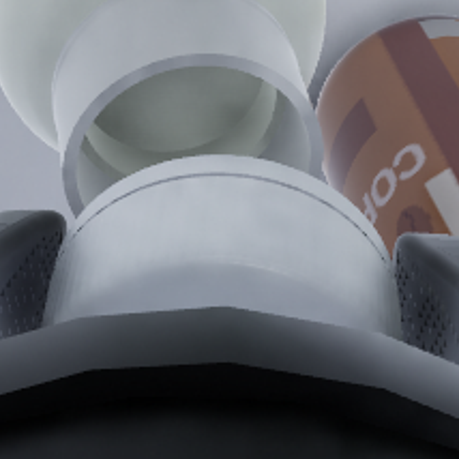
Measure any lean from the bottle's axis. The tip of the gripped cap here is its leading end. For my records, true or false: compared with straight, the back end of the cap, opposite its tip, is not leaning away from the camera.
True
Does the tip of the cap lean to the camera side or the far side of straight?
It leans to the far side, by 6°.
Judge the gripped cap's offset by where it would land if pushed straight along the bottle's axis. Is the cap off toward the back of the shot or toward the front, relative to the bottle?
Toward the back
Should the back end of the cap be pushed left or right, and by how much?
Right, 10°
